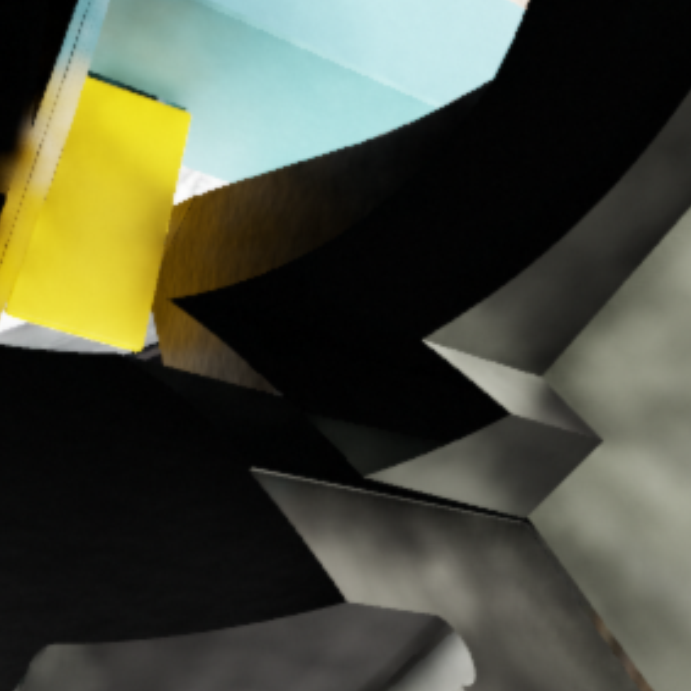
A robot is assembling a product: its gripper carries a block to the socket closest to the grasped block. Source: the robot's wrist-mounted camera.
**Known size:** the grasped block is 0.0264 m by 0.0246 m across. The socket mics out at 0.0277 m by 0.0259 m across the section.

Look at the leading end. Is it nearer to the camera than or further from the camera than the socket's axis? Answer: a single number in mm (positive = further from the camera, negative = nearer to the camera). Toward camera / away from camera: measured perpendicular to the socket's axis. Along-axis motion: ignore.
-4.1

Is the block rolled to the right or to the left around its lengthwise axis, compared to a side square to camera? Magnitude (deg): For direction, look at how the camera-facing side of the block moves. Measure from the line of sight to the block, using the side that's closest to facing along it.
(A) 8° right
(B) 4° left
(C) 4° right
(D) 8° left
A

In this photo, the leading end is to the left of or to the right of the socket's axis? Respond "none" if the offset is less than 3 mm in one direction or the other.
none

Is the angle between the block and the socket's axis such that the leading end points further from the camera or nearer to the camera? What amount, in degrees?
2° nearer

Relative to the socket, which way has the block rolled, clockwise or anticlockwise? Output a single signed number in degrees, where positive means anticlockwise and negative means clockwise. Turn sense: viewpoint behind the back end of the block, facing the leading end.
4
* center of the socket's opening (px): x=118, y=108
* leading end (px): x=125, y=112
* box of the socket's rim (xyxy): [58, 67, 187, 140]
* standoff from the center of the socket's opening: 2.6 mm
